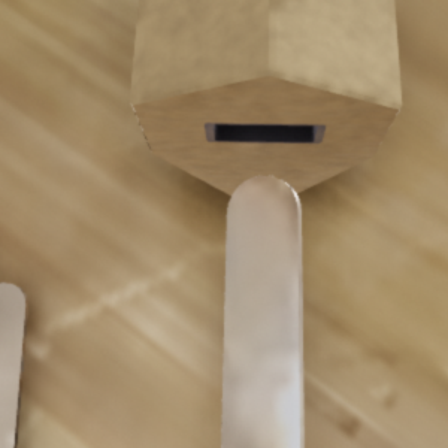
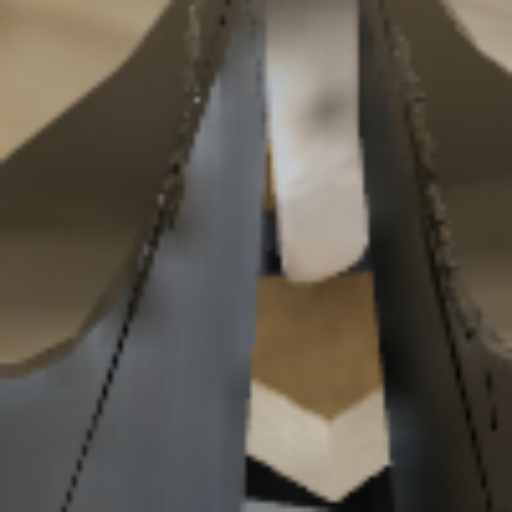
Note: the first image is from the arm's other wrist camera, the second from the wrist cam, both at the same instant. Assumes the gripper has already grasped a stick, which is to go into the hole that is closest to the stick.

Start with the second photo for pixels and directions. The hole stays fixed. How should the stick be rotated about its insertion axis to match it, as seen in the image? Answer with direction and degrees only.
clockwise 19 degrees
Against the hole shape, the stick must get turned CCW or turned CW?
CW
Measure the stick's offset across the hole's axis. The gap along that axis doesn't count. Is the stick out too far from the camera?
No
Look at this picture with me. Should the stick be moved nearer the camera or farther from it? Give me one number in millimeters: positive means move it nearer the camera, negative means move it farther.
-7 mm
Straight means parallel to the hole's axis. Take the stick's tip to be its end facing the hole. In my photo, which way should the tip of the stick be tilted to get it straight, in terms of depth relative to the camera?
Away from the camera
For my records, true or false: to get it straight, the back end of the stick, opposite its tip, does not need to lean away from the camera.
True
